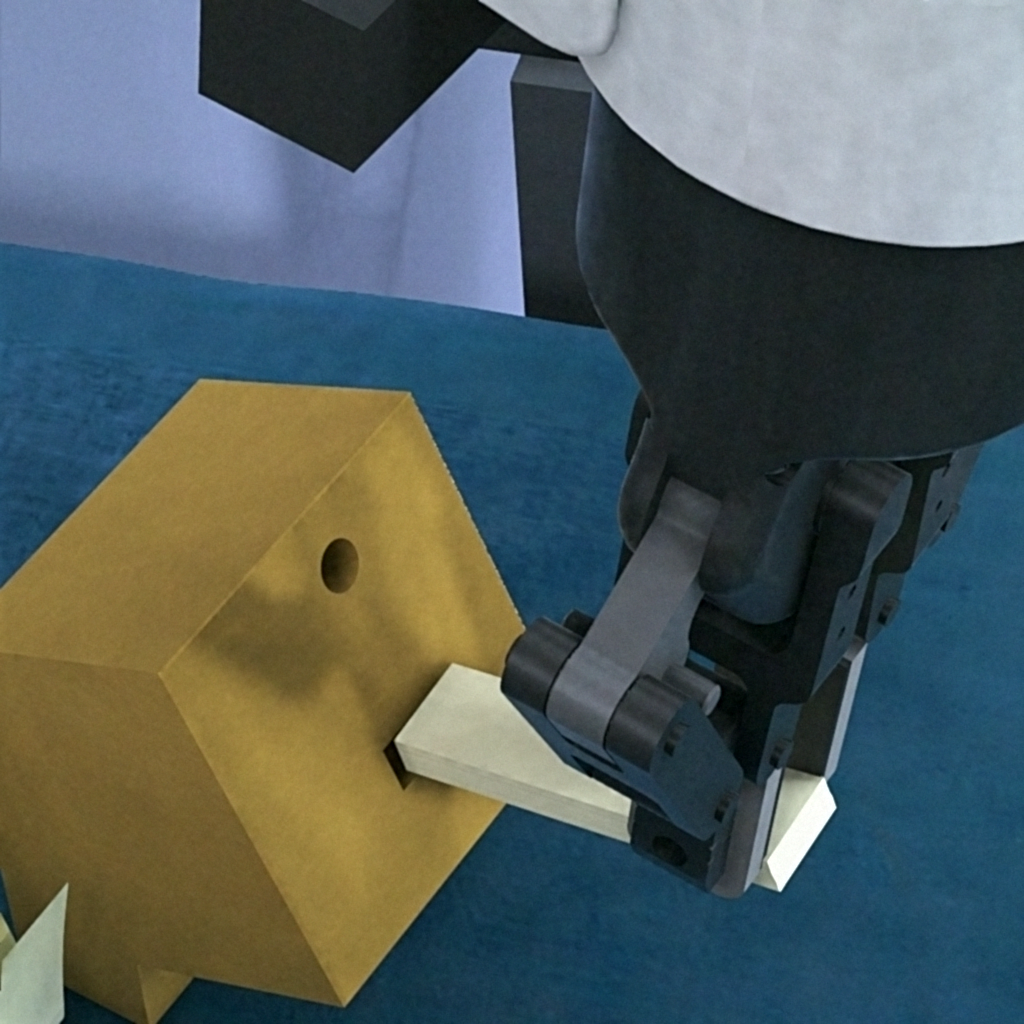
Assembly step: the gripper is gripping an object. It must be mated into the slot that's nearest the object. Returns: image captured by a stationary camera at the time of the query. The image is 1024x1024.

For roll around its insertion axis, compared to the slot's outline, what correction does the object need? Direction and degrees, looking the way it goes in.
Clockwise 5°
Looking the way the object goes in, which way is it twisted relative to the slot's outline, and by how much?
Counterclockwise, 5°
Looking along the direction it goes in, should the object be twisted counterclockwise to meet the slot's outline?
No.
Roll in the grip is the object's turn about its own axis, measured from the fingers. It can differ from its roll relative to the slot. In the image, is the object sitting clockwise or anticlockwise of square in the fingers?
anticlockwise
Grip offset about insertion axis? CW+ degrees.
-6°
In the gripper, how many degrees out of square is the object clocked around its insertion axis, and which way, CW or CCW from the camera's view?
6° CCW
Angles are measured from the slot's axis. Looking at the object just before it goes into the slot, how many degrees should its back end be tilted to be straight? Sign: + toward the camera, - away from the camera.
+8°
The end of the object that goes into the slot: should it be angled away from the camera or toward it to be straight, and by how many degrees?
Away from the camera, 8°
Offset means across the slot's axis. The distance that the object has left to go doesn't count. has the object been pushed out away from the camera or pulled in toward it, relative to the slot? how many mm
pulled in toward the camera, 2.8 mm
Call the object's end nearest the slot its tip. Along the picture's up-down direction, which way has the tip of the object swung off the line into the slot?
Upward
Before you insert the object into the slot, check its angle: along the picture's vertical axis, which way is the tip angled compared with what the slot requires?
Up
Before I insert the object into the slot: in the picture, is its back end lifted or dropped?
Dropped
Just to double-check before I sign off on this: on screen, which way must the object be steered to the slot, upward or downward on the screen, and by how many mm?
Downward, 2.8 mm
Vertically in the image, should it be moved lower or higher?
Lower
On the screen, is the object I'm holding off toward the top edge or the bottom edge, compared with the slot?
top
